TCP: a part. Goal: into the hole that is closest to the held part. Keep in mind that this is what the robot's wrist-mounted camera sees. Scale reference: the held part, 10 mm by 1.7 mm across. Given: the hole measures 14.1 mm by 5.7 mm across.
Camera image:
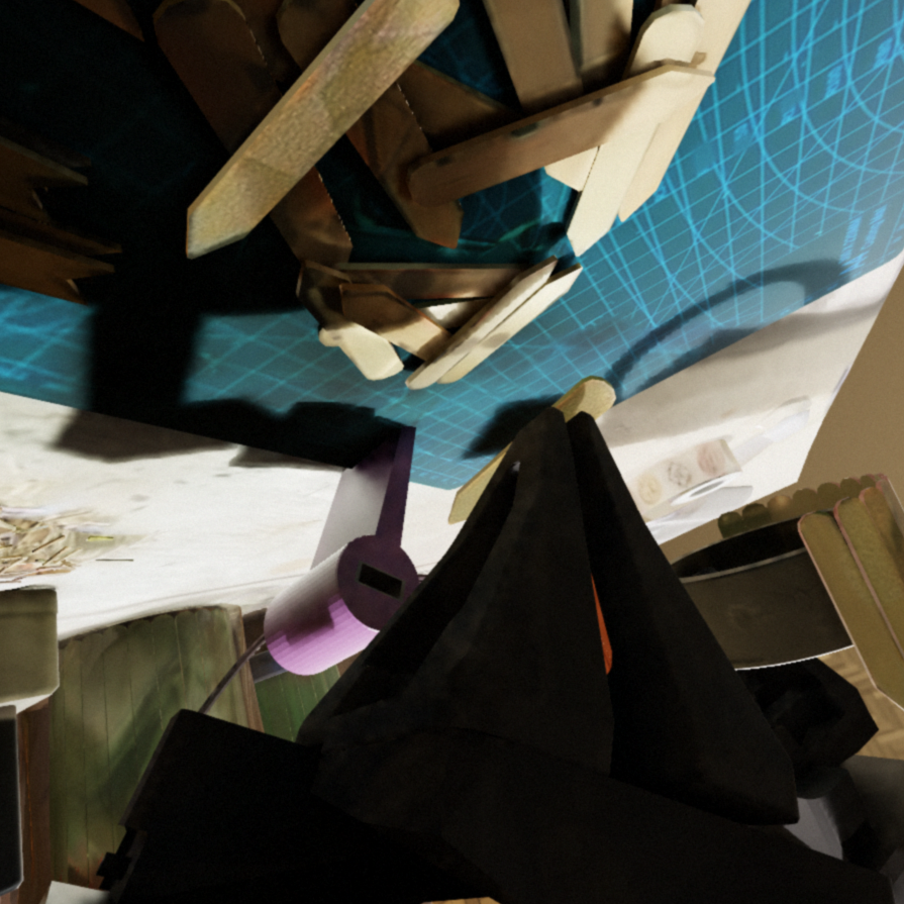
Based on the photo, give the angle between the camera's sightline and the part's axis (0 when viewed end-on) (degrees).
57 degrees
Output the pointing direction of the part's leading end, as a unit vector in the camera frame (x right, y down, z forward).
[-0.67, 0.64, 0.38]
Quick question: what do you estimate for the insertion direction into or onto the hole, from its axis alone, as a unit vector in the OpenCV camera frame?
[-0.67, 0.52, 0.53]
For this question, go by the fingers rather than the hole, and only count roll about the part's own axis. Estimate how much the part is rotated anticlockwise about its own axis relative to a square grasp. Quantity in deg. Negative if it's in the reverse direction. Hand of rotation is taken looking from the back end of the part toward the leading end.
5
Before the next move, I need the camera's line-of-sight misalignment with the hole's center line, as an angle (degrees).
40 degrees
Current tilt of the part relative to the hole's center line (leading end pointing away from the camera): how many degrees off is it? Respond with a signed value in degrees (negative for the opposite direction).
-8
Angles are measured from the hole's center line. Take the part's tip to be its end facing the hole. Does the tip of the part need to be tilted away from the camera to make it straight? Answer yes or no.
yes
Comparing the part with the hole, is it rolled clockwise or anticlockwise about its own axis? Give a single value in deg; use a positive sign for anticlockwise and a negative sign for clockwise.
-2
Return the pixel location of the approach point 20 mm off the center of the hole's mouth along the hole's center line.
[423, 554]
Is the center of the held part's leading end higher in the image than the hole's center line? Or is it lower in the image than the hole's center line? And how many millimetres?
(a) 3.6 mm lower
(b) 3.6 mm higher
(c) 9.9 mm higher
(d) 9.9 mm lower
b
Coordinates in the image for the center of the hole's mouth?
[380, 581]
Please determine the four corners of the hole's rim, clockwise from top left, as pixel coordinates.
[362, 563], [402, 581], [399, 599], [358, 581]
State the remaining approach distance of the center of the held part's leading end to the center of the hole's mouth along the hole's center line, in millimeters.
30.8 mm
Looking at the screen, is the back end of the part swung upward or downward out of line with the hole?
upward
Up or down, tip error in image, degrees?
Down 7°
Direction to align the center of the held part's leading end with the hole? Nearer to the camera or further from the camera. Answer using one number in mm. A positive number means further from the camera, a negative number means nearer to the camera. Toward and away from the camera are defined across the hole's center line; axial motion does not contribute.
-3.5
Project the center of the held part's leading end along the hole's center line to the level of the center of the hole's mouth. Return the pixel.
[382, 565]
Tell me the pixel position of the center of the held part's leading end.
[449, 522]
